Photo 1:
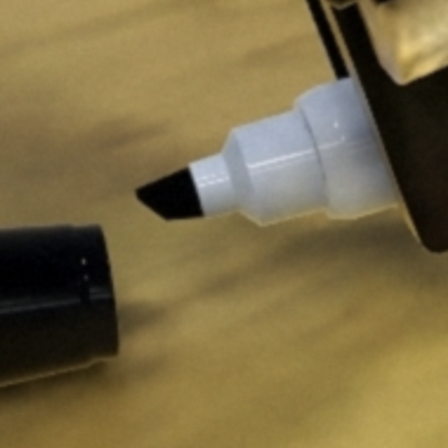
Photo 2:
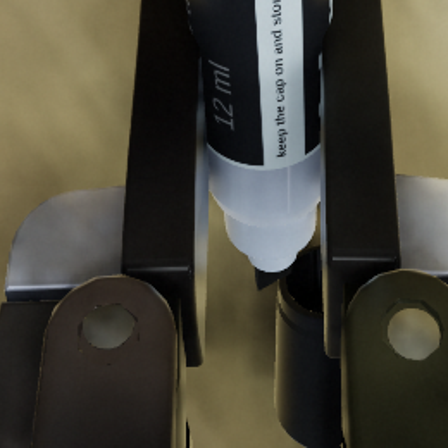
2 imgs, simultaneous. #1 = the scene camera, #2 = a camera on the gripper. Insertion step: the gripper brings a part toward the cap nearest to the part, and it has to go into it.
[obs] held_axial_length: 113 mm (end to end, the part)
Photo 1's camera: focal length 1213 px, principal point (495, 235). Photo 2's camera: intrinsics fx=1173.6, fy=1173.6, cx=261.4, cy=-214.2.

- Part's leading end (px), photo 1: (138, 203)
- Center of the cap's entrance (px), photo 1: (109, 290)
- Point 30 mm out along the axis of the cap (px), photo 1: (368, 253)
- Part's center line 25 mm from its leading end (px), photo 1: (343, 144)
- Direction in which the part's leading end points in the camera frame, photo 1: [-0.93, 0.29, -0.24]
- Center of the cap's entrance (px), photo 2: (331, 279)
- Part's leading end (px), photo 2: (267, 284)
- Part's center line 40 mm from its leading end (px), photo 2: (255, 72)
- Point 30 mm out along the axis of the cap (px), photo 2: (324, 102)
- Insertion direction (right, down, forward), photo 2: [0.05, 0.94, 0.34]
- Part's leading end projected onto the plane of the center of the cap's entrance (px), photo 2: (269, 311)
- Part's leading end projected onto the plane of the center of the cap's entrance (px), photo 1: (95, 208)

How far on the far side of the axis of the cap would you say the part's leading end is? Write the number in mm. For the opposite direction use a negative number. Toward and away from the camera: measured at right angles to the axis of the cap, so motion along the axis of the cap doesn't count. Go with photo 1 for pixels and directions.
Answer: 4.6

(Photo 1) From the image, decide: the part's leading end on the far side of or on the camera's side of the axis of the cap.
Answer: Far side

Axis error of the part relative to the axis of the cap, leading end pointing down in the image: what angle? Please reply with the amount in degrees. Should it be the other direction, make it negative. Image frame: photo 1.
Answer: 9

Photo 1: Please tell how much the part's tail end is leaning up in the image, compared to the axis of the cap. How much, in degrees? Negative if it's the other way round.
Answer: 9

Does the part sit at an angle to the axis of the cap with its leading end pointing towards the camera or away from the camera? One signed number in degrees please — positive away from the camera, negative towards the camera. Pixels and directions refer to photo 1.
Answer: 7

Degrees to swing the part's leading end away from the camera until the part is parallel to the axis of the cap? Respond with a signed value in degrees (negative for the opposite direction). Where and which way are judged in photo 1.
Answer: -7

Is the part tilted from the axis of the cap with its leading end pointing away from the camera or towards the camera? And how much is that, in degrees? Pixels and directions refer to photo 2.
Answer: Away, 11°

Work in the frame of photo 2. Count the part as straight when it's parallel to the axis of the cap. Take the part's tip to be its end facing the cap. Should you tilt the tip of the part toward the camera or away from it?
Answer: toward
